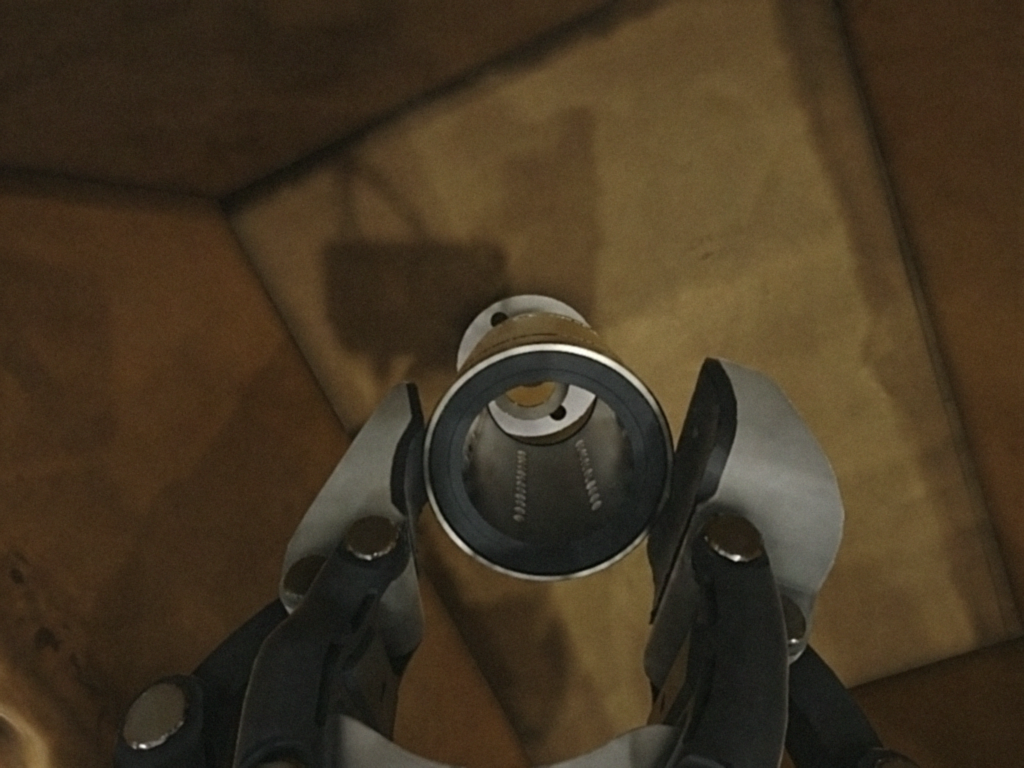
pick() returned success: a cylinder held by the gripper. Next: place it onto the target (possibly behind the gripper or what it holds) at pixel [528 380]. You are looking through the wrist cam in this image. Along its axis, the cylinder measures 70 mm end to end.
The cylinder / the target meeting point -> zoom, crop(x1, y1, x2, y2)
crop(400, 290, 650, 540)
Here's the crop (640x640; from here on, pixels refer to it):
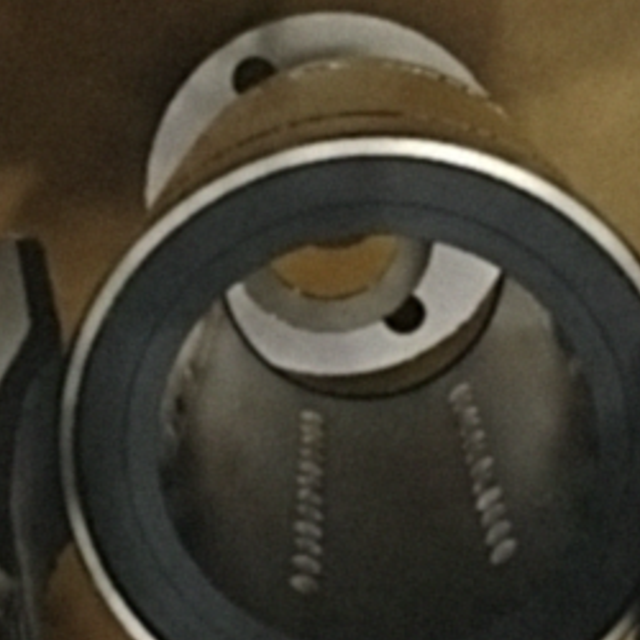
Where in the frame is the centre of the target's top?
(329, 232)
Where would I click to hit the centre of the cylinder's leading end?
(360, 259)
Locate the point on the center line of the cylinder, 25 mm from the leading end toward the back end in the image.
(364, 309)
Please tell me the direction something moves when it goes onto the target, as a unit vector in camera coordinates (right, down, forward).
[0.04, -0.25, 0.97]
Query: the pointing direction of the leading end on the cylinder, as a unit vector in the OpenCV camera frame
[0.03, -0.21, 0.98]
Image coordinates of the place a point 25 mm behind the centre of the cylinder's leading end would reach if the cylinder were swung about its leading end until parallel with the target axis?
(361, 320)
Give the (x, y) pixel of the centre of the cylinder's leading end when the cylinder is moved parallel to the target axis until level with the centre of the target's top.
(359, 237)
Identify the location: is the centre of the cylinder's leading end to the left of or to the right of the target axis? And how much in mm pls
4.0 mm right
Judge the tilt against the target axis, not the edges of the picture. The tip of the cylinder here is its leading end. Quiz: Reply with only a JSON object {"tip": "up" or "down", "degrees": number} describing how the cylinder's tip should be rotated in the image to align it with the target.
{"tip": "up", "degrees": 2.8}
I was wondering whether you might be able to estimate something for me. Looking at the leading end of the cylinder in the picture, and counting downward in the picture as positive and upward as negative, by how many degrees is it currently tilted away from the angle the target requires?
+2.8°
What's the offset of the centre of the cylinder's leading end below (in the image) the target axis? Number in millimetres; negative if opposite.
0.6
